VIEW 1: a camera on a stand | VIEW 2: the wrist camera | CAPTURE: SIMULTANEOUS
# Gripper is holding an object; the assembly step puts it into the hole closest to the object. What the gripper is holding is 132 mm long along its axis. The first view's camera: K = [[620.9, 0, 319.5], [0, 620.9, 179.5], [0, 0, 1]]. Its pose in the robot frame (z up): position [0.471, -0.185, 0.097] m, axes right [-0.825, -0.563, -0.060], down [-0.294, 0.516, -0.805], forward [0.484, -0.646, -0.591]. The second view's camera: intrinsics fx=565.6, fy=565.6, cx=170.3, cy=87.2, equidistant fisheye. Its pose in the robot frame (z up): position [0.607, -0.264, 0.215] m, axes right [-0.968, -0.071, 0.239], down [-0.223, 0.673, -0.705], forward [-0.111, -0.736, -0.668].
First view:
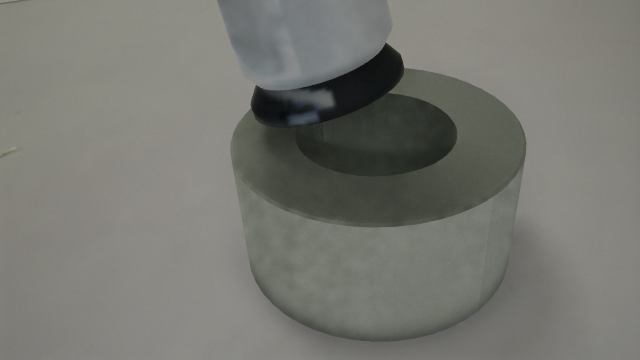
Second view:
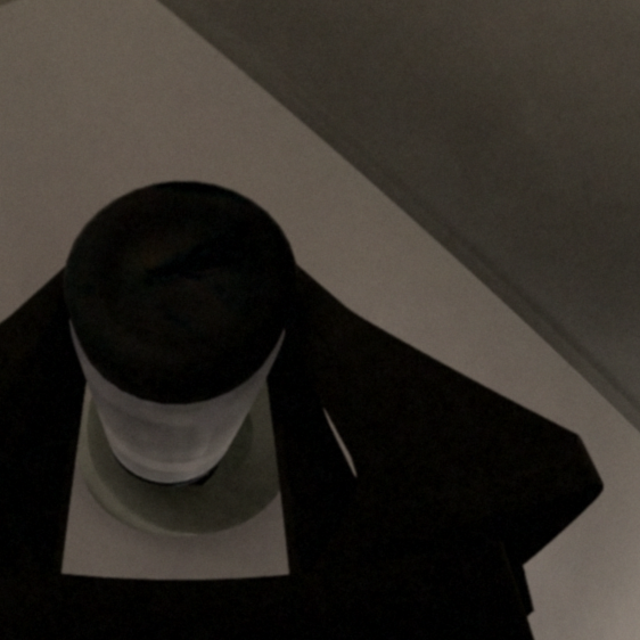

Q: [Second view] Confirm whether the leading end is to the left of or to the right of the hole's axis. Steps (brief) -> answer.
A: Leading end at (169, 429), hole at (196, 430)
Gap along the axis ≈ 11.6 mm
Pushed straight in, it lands at (161, 435)
Its miss has a component of 34.7 px to the left
Scale that way ≈ 2.6 px/mm
Offset = 34.7 / 2.6 = 13.3 mm
Answer: left
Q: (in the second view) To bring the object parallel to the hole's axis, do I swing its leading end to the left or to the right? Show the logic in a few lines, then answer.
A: Leading end at (169, 429)
50 mm back along its center line: (164, 398)
If it were straight, that would be at (212, 394)
The difference has a component of 46.3 px to the left
At about 3.52 px/mm, that's 46.3 / 3.52 = 13.2 mm
Its back end leans asin(13.2 / 50) = 15° that way, so its leading end points to the right
Answer: left
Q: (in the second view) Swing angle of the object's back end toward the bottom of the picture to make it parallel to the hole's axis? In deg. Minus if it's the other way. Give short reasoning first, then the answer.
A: Leading end at (169, 429)
50 mm back along its center line: (164, 398)
If it were straight, that would be at (212, 394)
The difference has a component of 4.7 px toward the bottom of the picture
At about 3.35 px/mm, that's 4.7 / 3.35 = 1.4 mm
Its back end leans asin(1.4 / 50) = 2° that way, so its leading end points toward the top of the picture
Answer: -2
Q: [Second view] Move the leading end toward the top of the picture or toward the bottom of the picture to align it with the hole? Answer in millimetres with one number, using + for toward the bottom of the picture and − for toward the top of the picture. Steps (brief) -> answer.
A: Leading end at (169, 429), hole at (196, 430)
Gap along the axis ≈ 11.6 mm
Pushed straight in, it lands at (161, 435)
Its miss has a component of 6.2 px toward the bottom of the picture
Scale that way ≈ 2.47 px/mm
Offset = 6.2 / 2.47 = 2.5 mm
Answer: -2.5
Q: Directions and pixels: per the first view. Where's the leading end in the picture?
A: (327, 89)
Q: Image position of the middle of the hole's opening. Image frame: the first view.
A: (375, 130)
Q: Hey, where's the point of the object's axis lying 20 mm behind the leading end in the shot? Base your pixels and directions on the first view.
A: (305, 20)
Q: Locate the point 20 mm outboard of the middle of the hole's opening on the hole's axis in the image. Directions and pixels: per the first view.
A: (374, 66)
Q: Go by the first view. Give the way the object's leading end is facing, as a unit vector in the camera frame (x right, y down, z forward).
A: [0.30, 0.83, 0.47]
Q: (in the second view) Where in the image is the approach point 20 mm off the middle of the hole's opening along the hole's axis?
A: (212, 419)
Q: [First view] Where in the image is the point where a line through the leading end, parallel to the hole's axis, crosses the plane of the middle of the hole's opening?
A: (329, 124)
